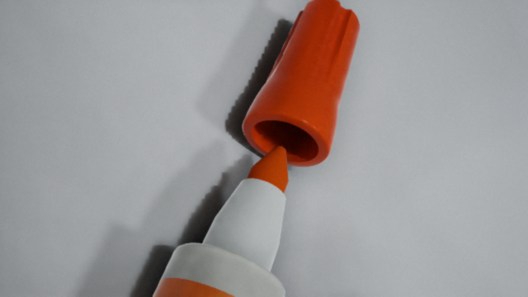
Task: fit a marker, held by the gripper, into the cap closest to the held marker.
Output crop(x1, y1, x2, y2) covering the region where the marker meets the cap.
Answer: crop(160, 7, 450, 297)
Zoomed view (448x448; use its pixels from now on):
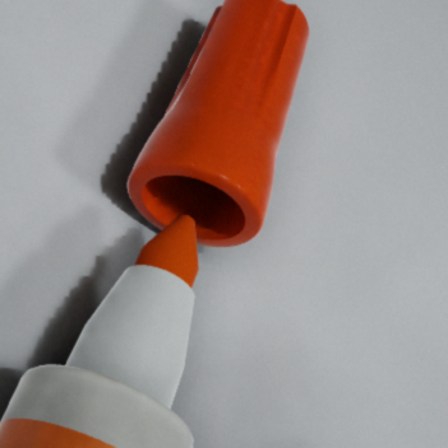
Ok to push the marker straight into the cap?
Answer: Yes. It's lined up and straight, so guide it straight in.
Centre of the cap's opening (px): [193, 208]
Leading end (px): [188, 215]
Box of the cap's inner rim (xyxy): [142, 175, 244, 239]
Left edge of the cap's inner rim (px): [142, 190]
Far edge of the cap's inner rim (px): [183, 233]
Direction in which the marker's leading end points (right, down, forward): [0.34, -0.80, 0.50]
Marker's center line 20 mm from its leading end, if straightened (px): [121, 393]
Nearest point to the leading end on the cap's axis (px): [187, 223]
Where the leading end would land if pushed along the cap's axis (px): [194, 200]
